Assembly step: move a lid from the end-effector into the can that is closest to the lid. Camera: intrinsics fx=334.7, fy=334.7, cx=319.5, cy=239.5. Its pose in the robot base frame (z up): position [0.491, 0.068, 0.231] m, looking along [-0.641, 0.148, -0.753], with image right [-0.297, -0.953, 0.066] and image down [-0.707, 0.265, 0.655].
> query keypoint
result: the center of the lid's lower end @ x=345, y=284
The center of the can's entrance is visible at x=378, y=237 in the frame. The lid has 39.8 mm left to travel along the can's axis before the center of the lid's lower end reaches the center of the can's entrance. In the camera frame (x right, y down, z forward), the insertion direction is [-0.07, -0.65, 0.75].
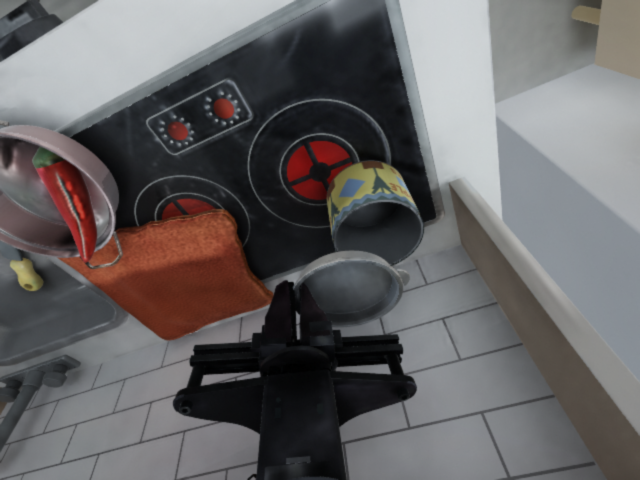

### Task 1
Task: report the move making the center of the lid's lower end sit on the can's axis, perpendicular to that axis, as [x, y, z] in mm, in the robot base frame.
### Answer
[-7.2, -26.8, 0.0]
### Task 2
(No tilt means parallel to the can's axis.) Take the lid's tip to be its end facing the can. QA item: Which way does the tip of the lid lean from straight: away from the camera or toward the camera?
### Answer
The tip leans 3° toward the camera.
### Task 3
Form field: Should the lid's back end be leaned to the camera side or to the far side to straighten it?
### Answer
The back end should be leaned 3° to the camera side.
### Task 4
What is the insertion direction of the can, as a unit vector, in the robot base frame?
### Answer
[0.00, 0.00, -1.00]
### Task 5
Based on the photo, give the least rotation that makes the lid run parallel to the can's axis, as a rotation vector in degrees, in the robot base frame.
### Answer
[1, 3, 0]
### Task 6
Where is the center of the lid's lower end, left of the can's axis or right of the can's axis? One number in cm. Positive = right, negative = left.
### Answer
-2.72
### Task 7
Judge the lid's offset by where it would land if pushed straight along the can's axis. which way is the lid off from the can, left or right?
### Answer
left
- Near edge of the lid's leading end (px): x=335, y=251
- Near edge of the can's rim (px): x=372, y=203
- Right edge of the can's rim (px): x=421, y=227
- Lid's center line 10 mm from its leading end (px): x=347, y=297
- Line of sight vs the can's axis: 43°
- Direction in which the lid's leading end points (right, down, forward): [-0.07, -0.69, 0.72]
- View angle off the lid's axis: 52°
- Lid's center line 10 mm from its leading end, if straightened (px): x=347, y=297
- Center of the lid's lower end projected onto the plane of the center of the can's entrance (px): x=338, y=240
